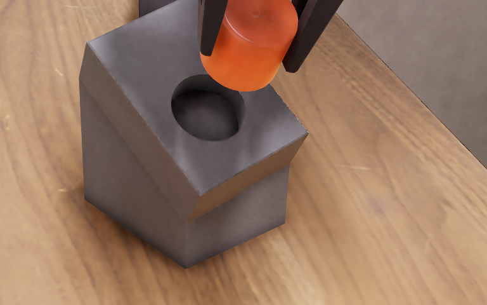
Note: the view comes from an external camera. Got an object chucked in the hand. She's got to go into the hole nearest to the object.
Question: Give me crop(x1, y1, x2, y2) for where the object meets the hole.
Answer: crop(160, 0, 350, 190)
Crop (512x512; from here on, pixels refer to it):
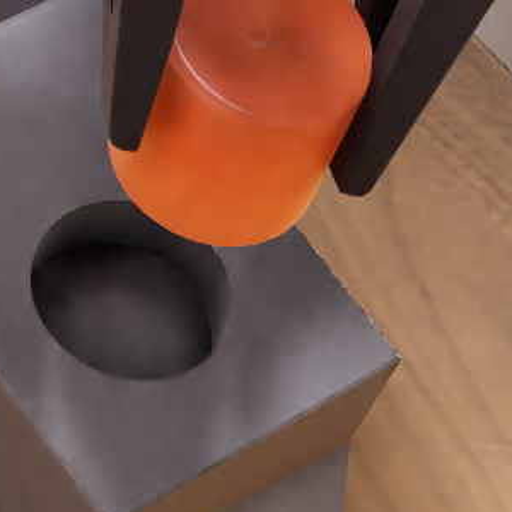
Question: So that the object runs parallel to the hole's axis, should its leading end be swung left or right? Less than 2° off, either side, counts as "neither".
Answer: neither
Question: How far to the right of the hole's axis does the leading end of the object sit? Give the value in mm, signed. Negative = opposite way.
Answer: +2.5
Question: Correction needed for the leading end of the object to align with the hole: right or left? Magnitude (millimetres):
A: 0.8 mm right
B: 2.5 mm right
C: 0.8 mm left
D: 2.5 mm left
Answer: D
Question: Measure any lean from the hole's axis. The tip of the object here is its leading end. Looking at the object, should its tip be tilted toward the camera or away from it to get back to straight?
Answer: away
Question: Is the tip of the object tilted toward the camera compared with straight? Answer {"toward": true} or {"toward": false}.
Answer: {"toward": true}
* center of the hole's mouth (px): (132, 288)
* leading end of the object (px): (212, 155)
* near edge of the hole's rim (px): (95, 369)
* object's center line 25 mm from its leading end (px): (268, 36)
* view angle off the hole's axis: 33.4°
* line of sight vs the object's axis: 38.3°
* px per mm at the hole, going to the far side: 6.1
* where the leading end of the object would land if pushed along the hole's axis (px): (150, 292)
